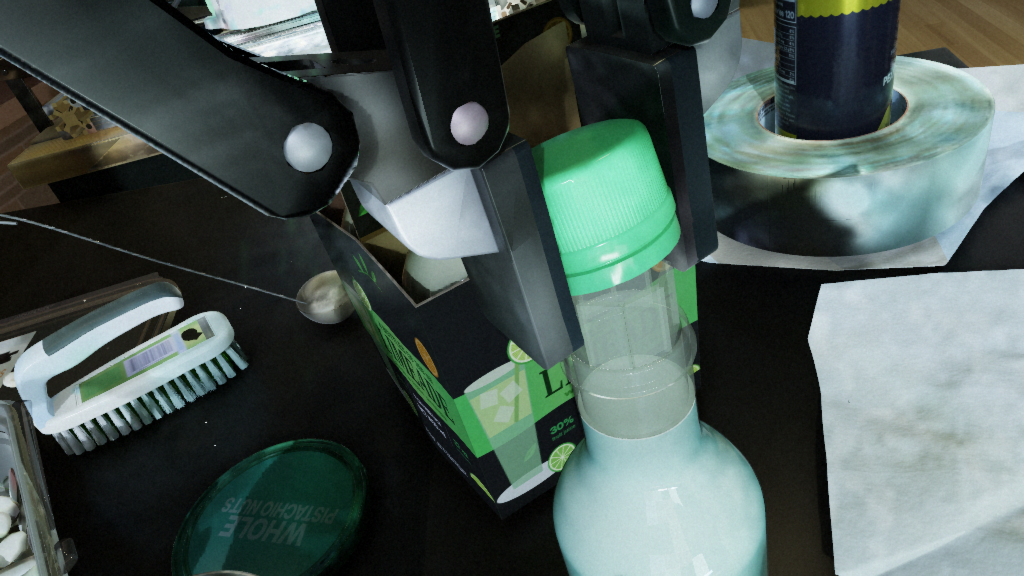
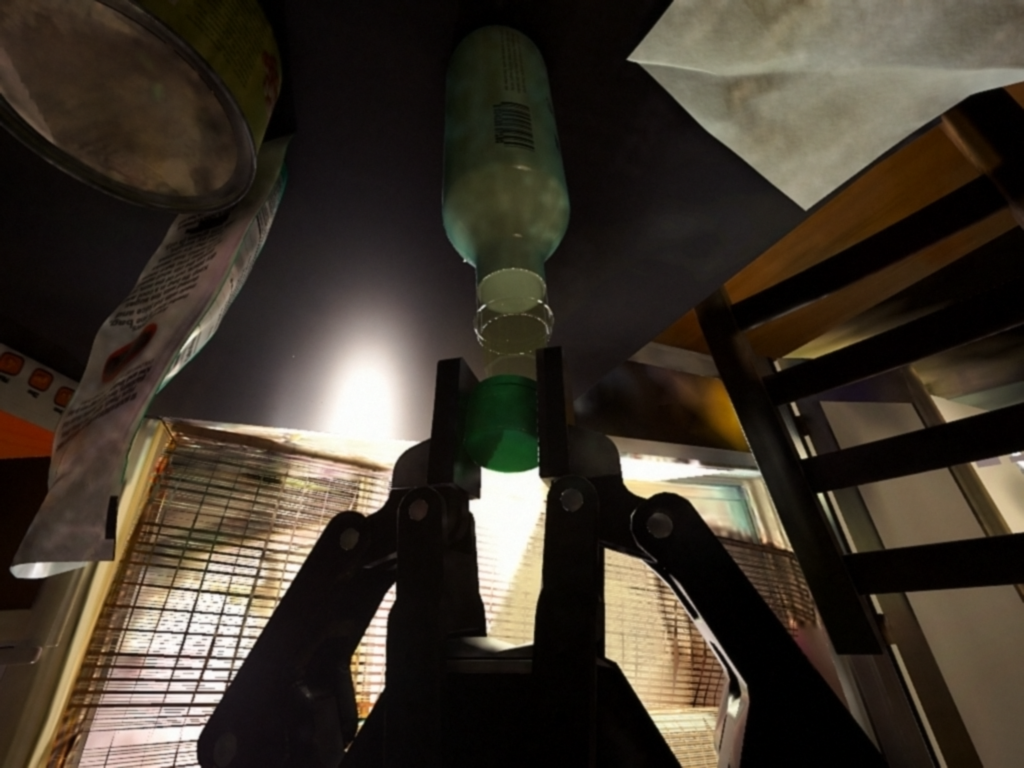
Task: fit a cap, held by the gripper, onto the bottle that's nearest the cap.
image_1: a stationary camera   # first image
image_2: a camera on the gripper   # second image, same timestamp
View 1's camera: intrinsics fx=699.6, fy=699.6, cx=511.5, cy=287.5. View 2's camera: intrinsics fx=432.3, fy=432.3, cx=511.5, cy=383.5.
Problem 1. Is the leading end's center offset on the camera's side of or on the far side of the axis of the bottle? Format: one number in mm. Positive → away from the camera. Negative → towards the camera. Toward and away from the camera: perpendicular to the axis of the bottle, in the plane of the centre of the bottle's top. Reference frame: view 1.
-5.6
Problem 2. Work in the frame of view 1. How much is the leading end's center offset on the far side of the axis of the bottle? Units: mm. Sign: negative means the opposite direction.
-5.6
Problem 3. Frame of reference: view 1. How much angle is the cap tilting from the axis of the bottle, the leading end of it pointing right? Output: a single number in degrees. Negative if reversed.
10.0
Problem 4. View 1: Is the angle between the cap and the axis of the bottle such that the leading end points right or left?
right
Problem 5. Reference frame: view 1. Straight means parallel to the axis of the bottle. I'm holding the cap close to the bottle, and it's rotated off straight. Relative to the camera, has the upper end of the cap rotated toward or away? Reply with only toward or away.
away
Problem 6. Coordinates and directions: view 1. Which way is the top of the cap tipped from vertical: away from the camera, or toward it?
away
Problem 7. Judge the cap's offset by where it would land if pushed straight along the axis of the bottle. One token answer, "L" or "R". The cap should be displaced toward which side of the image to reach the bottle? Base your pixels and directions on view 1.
R
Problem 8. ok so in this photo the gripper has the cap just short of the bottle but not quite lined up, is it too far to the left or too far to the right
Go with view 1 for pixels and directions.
too far to the left
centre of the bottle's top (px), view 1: [612, 271]
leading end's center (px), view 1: [605, 254]
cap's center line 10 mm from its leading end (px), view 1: [583, 199]
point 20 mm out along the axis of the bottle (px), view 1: [594, 170]
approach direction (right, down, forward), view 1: [0.23, 0.79, 0.57]
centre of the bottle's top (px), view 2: [517, 371]
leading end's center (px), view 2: [510, 401]
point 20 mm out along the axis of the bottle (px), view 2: [521, 432]
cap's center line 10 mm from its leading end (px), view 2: [508, 428]
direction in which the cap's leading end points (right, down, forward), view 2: [0.05, -0.75, 0.65]
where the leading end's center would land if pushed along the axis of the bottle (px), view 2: [509, 379]
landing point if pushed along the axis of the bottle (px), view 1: [612, 290]
